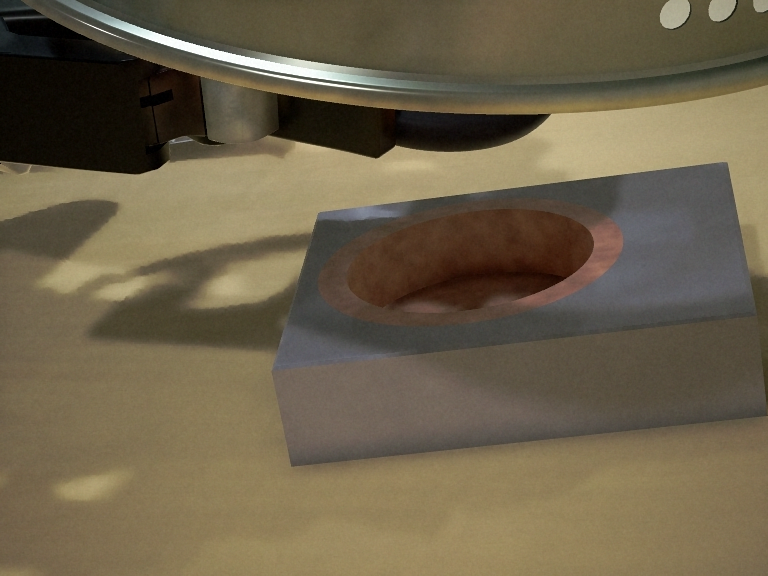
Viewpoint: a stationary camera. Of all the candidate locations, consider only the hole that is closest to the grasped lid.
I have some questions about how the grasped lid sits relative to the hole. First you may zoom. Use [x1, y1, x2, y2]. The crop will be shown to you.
[230, 0, 650, 420]
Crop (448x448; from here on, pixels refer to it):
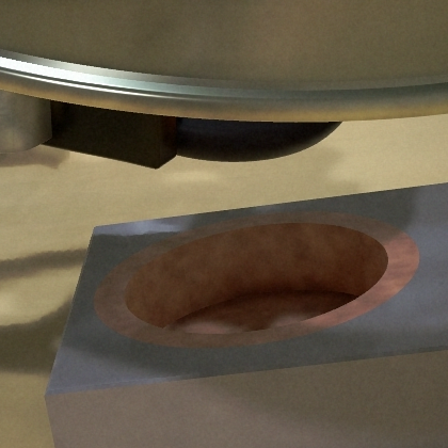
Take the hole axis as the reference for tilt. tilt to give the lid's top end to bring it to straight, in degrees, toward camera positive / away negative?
-8°
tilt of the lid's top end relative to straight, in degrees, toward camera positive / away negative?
+8°
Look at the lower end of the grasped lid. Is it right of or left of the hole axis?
Left
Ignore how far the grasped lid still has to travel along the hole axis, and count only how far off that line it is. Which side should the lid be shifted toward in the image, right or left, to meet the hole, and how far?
Right, 1.3 mm
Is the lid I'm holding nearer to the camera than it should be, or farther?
It's farther than it should be.
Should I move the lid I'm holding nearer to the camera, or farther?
I should move it nearer.
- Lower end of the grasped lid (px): (222, 115)
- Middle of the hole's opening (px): (255, 275)
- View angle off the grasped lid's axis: 64°
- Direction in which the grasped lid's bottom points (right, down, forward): [-0.04, 0.85, 0.52]
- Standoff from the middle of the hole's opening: 36.6 mm
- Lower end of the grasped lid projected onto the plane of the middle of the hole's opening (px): (248, 272)
